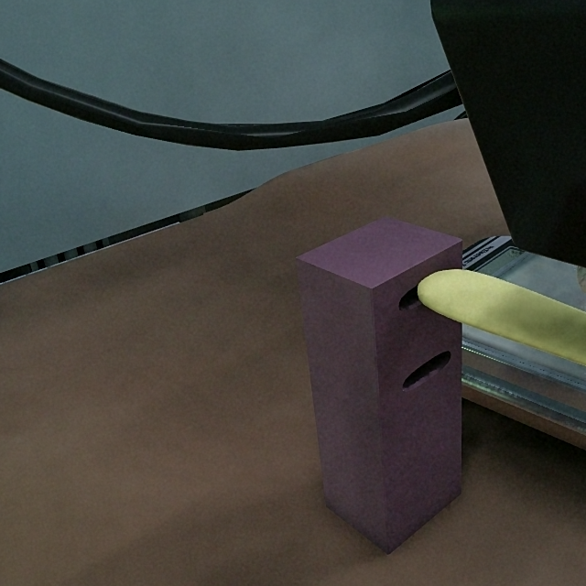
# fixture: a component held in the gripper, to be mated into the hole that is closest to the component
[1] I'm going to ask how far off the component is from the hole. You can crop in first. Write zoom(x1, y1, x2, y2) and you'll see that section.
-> zoom(286, 150, 586, 450)
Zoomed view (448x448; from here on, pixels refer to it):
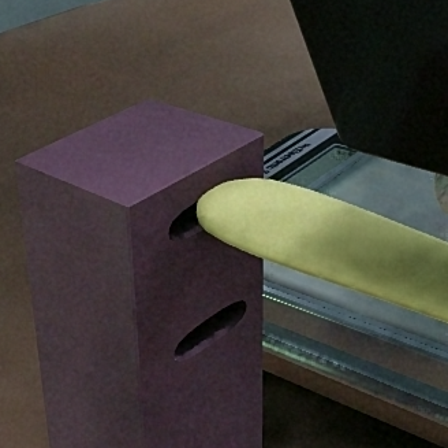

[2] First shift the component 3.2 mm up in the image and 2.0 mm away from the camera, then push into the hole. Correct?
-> Not yet. That move goes the wrong way. Move the component 3.2 mm down in the image and 2.0 mm away from the camera. Then push it straight in.
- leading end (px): (209, 194)
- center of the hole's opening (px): (208, 210)
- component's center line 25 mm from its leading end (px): (313, 233)
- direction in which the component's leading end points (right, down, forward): [-0.64, -0.30, 0.71]
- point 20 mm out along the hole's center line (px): (289, 241)
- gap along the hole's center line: 0.1 mm
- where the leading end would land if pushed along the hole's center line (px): (208, 193)
